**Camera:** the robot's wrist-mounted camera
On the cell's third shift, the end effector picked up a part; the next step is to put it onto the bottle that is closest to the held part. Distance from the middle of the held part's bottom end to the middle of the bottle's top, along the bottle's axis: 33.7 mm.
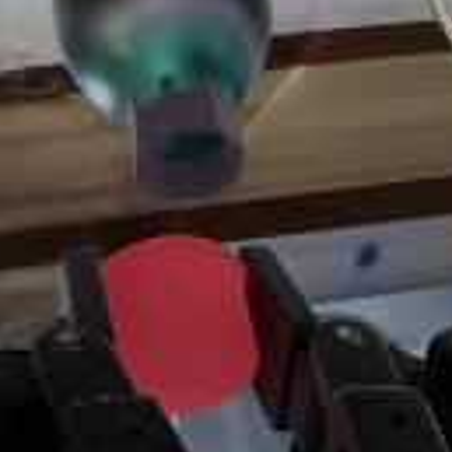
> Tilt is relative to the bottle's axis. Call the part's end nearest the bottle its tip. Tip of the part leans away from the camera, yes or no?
Yes

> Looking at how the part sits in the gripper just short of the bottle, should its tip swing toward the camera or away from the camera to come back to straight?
Its tip should swing 4.1° toward the camera.

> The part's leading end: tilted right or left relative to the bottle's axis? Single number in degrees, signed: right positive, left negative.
-1.3
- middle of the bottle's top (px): (188, 165)
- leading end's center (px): (167, 291)
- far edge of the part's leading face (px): (176, 338)
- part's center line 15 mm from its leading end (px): (176, 351)
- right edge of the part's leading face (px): (248, 277)
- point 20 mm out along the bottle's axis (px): (200, 233)
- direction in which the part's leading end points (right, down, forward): [-0.03, -0.72, 0.69]
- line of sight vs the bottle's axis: 46.6°
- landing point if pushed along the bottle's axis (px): (151, 170)
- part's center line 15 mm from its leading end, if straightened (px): (175, 354)
